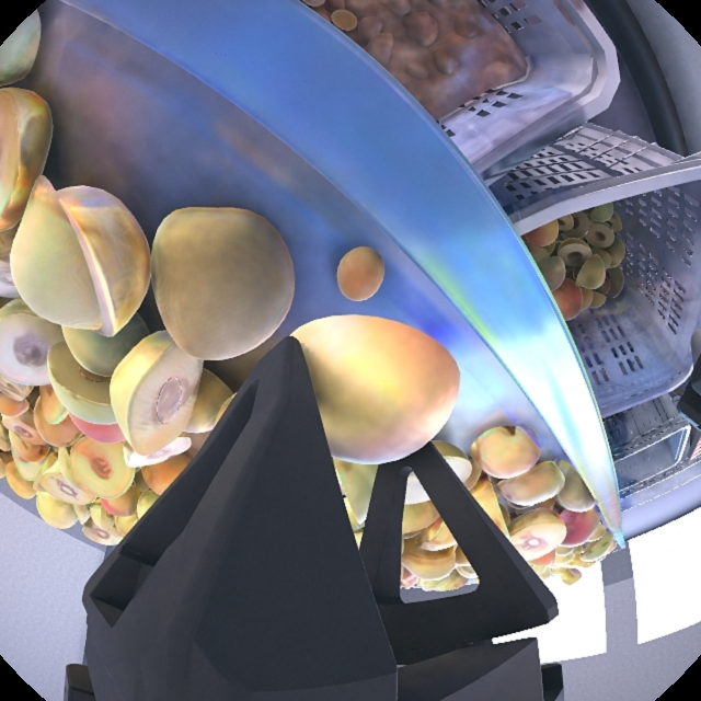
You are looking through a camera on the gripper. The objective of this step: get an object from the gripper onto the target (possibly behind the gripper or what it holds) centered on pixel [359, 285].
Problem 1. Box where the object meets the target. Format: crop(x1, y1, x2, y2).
crop(210, 250, 500, 540)
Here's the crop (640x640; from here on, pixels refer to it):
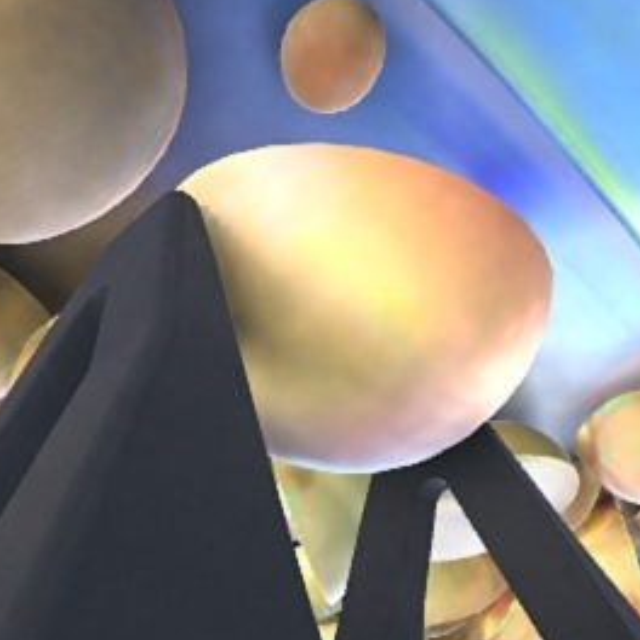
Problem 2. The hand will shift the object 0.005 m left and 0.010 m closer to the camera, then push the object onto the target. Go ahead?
No. Swing the object's tail end 5 deg right and 6 deg closer to the camera, pivoting on its leading end. Then make that move, and push it straight on.
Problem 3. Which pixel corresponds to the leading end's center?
[349, 284]
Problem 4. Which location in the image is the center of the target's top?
[329, 79]
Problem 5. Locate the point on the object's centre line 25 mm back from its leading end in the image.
[320, 452]
